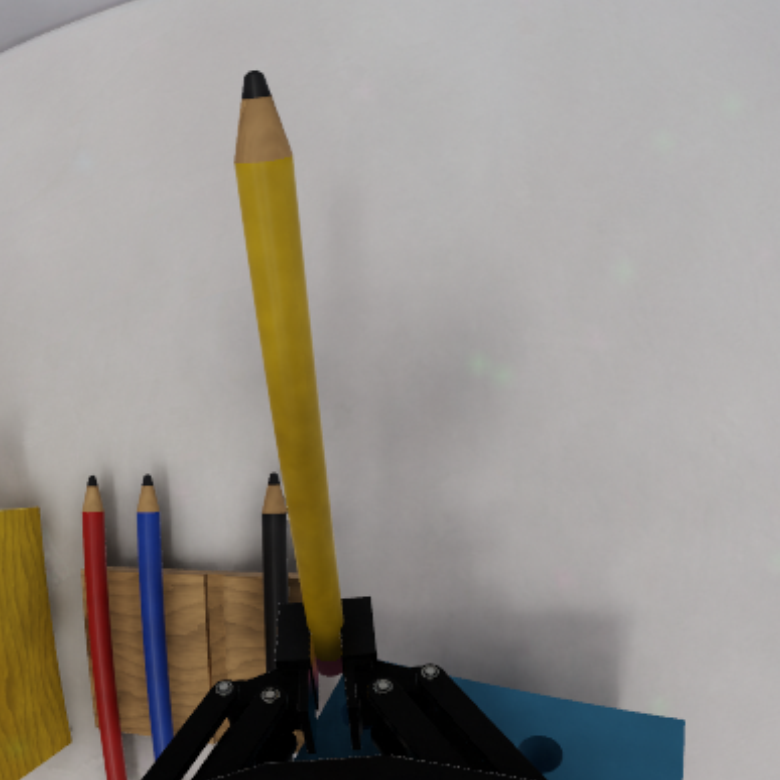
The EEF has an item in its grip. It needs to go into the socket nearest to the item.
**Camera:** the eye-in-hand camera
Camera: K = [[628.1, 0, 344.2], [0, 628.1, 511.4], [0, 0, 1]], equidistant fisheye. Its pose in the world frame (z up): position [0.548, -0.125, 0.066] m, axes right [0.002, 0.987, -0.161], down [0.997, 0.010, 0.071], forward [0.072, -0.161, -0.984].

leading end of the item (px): (331, 664)
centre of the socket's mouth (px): (362, 712)
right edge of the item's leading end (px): (348, 662)
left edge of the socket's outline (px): (340, 715)
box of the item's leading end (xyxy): [315, 650, 348, 678]
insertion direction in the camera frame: [0.08, 0.84, 0.54]
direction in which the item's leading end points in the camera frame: [0.07, 0.75, 0.65]
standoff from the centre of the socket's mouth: 0.0169 m
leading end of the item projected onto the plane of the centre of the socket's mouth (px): (337, 706)
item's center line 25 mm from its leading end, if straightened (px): (321, 588)
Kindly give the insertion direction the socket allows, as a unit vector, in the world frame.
[0.87, 0.00, -0.49]
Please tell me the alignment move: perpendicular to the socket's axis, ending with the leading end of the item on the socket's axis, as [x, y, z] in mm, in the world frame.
[0.8, 7.0, 1.4]
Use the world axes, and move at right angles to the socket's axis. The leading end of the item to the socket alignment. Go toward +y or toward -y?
+y
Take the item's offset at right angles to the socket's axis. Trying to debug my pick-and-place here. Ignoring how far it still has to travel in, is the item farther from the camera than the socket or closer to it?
Farther
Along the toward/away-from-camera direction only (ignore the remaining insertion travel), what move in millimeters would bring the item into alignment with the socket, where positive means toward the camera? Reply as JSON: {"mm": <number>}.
{"mm": 3.2}
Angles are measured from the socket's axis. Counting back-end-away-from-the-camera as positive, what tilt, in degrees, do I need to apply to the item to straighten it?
8 degrees
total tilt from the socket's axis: 8°
